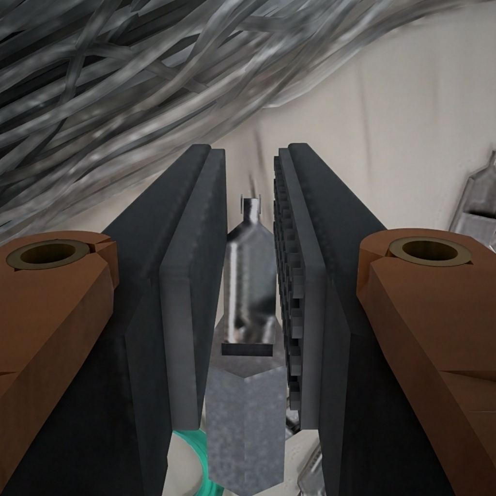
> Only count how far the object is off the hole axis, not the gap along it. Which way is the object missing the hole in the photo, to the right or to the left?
It's missing it to the right.

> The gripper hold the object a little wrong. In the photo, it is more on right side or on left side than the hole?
Right side

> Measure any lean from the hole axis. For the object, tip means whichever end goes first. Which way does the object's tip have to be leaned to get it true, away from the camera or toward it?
Away

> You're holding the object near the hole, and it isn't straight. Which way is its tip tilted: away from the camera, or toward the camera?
toward

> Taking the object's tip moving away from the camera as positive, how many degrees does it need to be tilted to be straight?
4°
